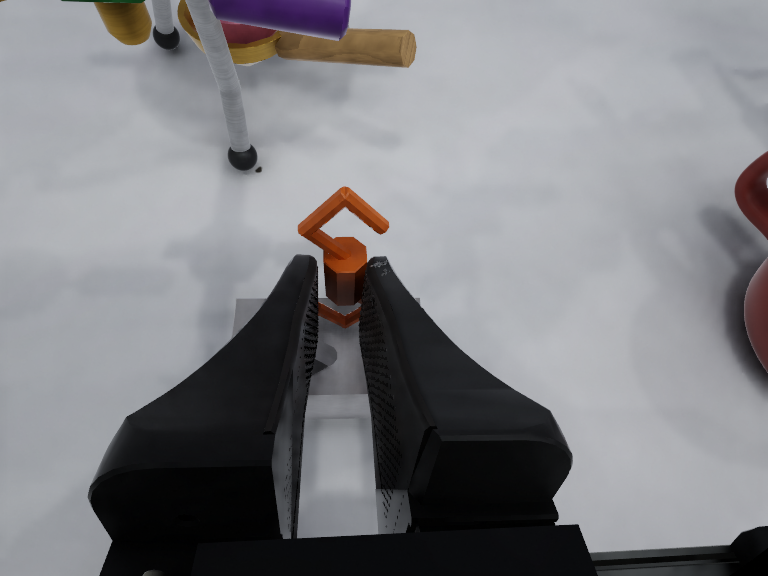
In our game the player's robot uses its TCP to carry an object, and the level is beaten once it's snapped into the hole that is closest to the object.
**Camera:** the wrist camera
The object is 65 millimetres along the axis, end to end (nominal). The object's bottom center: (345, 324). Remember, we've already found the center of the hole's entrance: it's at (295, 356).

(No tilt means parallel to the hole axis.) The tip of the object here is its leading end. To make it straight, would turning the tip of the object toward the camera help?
No
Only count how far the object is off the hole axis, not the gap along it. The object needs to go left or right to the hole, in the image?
Left
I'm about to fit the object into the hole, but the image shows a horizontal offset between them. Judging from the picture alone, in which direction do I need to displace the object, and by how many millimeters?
Left, 17.2 mm.
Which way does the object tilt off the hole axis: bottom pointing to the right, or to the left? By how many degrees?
1 deg left
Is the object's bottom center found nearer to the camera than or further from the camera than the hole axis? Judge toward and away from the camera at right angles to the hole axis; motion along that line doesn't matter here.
Further
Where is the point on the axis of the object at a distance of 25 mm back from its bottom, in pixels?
(345, 286)
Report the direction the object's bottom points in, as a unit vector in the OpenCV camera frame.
[-0.07, 0.50, 0.86]
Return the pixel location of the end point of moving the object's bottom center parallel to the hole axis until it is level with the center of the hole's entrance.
(345, 327)
